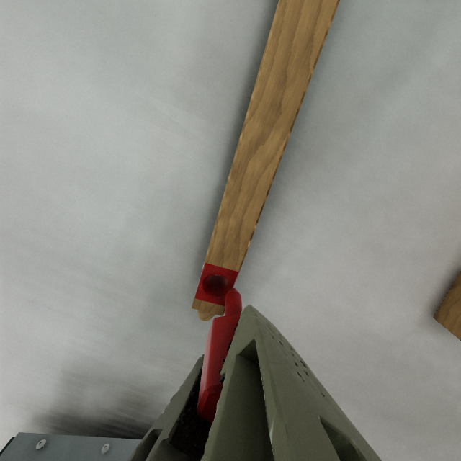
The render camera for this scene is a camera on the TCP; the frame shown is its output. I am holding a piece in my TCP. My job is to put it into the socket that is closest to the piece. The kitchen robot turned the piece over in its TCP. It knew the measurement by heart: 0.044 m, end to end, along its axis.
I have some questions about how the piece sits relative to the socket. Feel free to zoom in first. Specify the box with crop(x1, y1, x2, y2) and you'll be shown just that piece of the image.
crop(180, 260, 290, 370)
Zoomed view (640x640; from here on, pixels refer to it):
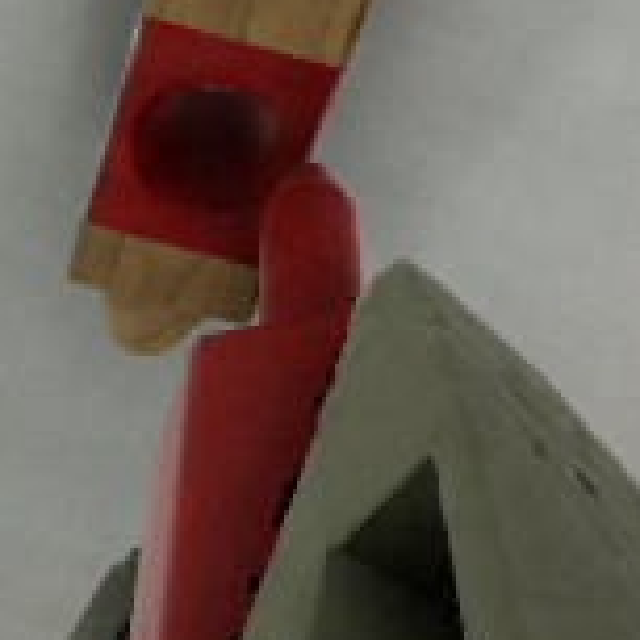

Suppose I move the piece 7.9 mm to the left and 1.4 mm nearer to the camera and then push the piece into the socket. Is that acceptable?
Yes. It's already straight, so go ahead.
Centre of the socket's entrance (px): (209, 148)
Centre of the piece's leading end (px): (309, 176)
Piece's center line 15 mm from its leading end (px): (311, 326)
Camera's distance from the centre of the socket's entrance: 9.0 cm
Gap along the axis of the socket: 0.5 mm
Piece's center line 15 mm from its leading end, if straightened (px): (305, 326)
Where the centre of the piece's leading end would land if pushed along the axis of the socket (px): (309, 172)
